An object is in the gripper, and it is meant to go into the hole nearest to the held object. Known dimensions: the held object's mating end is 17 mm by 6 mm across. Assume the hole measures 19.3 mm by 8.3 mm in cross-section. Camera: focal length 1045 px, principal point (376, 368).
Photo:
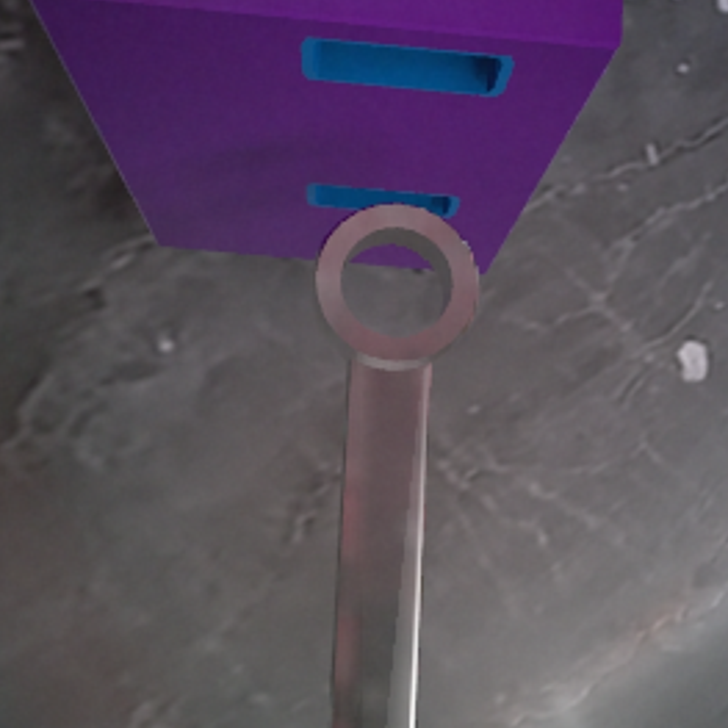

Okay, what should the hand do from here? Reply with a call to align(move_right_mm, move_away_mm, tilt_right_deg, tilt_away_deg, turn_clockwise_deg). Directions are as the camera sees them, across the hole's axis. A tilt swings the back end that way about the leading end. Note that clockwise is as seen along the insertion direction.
align(-0.2, -1.8, -2, 0, -3)
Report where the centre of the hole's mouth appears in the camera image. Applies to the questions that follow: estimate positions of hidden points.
(405, 68)
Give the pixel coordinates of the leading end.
(396, 208)
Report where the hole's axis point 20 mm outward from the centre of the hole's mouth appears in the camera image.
(391, 253)
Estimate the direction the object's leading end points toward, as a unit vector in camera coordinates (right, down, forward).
[0.04, -0.98, 0.17]
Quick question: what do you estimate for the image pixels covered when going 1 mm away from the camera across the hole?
4.5
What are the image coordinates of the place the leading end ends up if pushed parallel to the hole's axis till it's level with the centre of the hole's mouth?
(406, 76)
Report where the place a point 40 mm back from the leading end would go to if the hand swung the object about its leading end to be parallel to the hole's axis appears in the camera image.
(367, 606)
